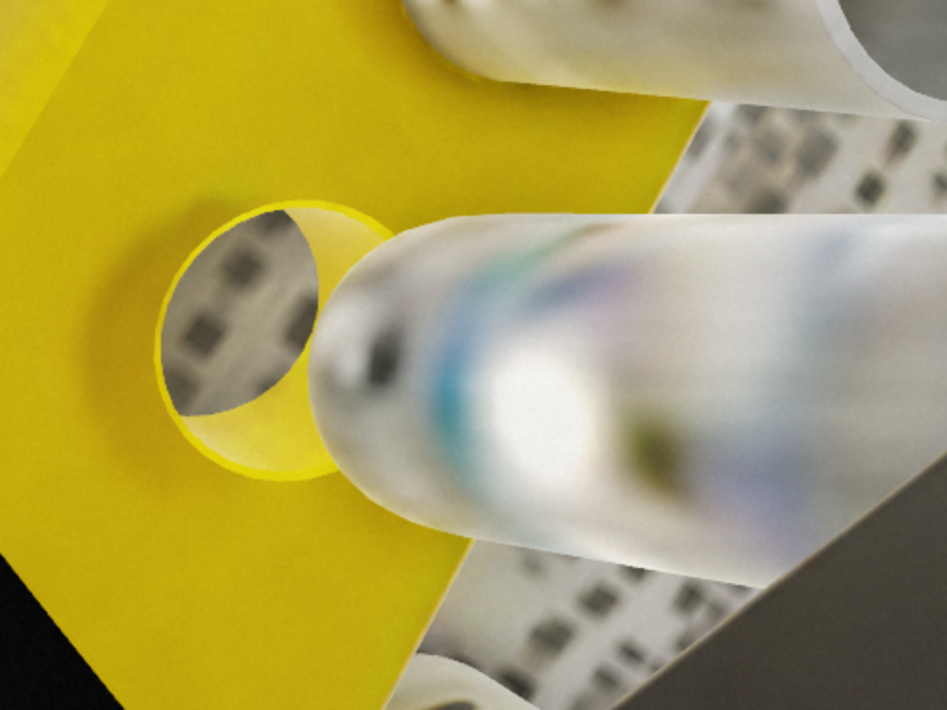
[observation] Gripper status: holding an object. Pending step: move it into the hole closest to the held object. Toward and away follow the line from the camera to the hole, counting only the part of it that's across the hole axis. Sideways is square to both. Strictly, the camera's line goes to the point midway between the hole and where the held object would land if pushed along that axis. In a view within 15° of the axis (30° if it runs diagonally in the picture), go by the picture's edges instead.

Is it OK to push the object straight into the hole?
No. Swing the object's tail end 10° down in the image and 7° towards the camera, pivoting on its leading end. Move the object 1 mm down in the image and 4 mm away from the camera. Then push it straight in.
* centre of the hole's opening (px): (299, 341)
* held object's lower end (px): (407, 367)
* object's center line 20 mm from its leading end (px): (659, 389)
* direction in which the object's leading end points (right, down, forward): [-0.75, -0.01, 0.66]
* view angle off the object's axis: 34°
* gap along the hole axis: 23 mm
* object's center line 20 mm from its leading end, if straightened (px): (587, 443)
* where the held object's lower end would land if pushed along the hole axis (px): (249, 301)
